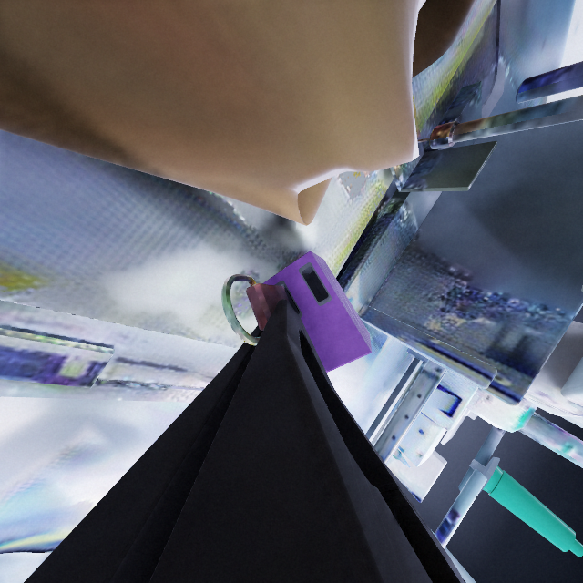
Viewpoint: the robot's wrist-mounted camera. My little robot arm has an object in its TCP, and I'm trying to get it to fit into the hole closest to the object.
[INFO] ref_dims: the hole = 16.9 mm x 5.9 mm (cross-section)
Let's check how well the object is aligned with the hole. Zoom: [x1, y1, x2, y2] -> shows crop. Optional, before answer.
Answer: [180, 210, 330, 360]
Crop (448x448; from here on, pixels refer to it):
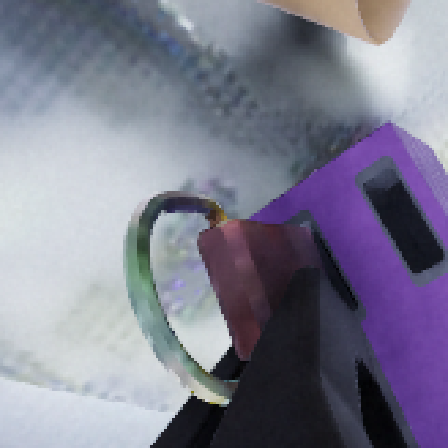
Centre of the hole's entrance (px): [320, 271]
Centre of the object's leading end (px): [313, 276]
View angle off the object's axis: 19.0°
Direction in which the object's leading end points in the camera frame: [0.29, 0.00, 0.96]
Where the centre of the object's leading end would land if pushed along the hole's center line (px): [319, 274]
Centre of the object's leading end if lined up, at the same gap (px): [314, 273]

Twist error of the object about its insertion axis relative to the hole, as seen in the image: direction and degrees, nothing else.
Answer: clockwise 8.4°

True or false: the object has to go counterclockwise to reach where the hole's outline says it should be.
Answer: True.

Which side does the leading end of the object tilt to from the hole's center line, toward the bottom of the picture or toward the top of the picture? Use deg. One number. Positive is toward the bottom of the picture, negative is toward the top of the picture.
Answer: +1.1
